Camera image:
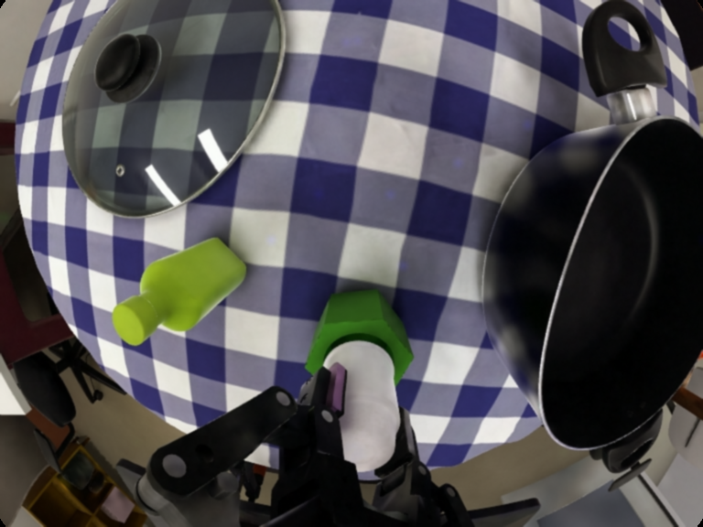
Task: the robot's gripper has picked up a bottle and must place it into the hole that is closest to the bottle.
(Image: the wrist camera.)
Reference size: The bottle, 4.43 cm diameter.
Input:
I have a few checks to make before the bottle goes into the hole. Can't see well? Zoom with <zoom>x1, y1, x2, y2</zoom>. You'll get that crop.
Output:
<zoom>270, 330, 460, 520</zoom>
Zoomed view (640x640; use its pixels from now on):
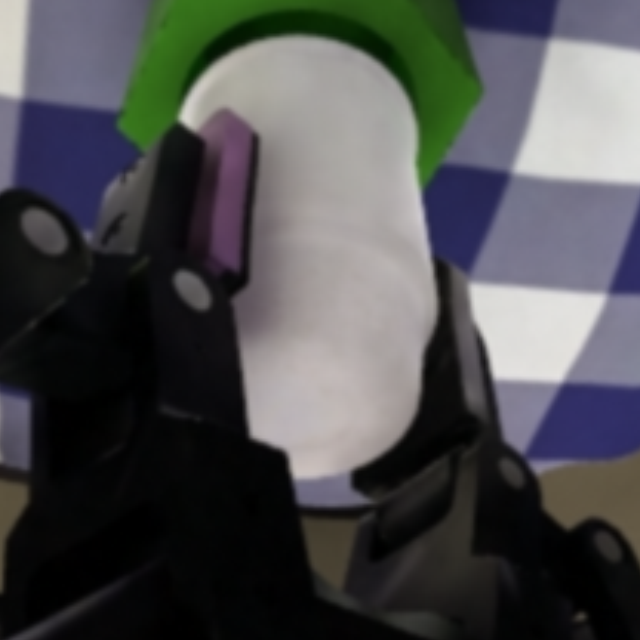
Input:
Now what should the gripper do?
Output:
Swing the bottle's tail end 4 deg away from the viewer, pivoting on its leading end. Shift the bottle 2.1 mm toward the viewer. Then slide it straight in.
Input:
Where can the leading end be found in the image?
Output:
(296, 141)
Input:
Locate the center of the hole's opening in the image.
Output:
(298, 114)
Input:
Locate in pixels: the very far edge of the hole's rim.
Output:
(299, 206)
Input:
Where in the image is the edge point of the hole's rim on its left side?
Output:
(179, 113)
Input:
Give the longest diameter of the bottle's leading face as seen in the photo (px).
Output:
240 px
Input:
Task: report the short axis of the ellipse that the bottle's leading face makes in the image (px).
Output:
202 px
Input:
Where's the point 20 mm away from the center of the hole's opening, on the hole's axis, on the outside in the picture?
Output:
(299, 177)
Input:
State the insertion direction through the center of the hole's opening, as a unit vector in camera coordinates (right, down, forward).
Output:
[0.02, -0.25, 0.97]
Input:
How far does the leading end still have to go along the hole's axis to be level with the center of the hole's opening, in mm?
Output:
6.1 mm
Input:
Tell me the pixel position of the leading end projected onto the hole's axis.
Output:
(298, 132)
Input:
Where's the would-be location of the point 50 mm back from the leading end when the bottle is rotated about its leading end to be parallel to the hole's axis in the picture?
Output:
(297, 335)
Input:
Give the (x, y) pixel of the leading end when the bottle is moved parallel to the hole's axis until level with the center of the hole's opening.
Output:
(296, 123)
